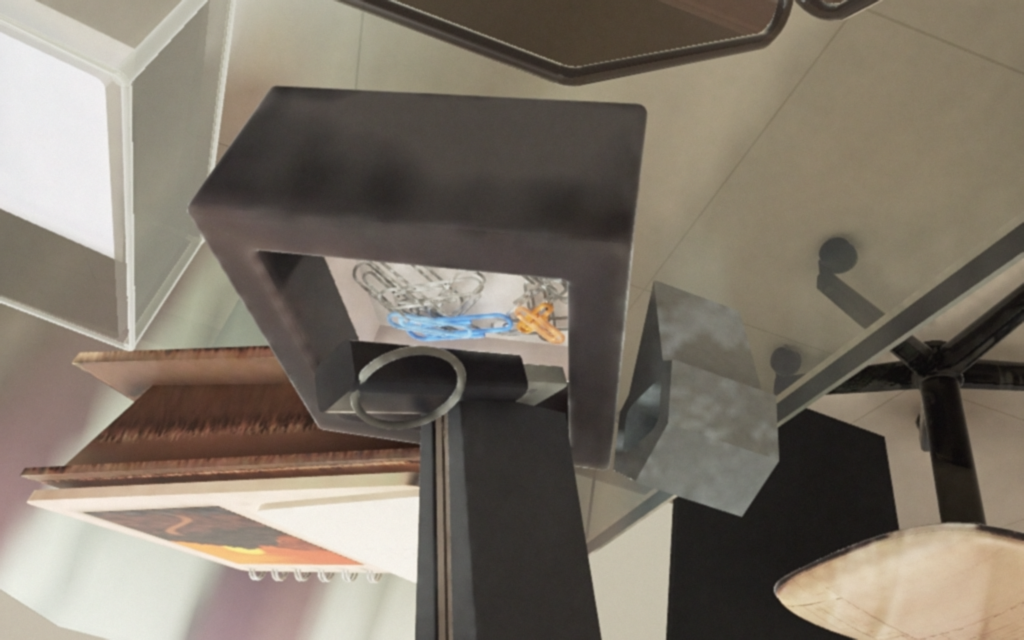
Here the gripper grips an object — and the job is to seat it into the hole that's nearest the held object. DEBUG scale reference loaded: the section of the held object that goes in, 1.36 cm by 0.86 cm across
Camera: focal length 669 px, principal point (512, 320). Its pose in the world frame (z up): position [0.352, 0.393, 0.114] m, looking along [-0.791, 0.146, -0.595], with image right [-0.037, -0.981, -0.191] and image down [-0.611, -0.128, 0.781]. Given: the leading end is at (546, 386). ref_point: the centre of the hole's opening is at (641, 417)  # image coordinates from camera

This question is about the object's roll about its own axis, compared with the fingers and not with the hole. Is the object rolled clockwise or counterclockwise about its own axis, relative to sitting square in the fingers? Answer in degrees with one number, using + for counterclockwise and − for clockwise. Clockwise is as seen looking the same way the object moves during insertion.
2
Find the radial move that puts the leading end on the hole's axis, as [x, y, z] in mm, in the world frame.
[-1.9, 0.7, -1.7]
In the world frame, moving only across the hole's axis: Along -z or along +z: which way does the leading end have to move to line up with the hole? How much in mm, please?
1.7 mm -z
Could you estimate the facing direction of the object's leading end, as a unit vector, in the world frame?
[-0.59, -0.67, -0.45]
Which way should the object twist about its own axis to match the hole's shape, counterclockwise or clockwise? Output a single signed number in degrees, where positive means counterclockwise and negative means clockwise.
0
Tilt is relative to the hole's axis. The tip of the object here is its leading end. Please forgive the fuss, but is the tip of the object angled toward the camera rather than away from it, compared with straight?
No
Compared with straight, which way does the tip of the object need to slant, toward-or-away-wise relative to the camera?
Toward the camera
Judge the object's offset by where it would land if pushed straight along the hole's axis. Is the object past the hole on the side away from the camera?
No
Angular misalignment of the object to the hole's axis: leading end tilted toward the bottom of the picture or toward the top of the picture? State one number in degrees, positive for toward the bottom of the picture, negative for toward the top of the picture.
-11
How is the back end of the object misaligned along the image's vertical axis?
Tilted down
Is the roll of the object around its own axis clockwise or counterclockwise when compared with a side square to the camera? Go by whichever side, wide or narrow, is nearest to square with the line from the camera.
counterclockwise
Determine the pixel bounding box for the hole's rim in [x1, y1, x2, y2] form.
[622, 375, 661, 456]
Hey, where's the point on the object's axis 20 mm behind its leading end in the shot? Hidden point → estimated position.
(468, 383)
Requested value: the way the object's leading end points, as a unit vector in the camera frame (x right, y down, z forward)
[0.76, 0.10, 0.64]
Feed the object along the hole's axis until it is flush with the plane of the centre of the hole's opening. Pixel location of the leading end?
(645, 420)
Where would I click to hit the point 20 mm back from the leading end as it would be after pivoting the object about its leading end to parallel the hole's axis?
(454, 355)
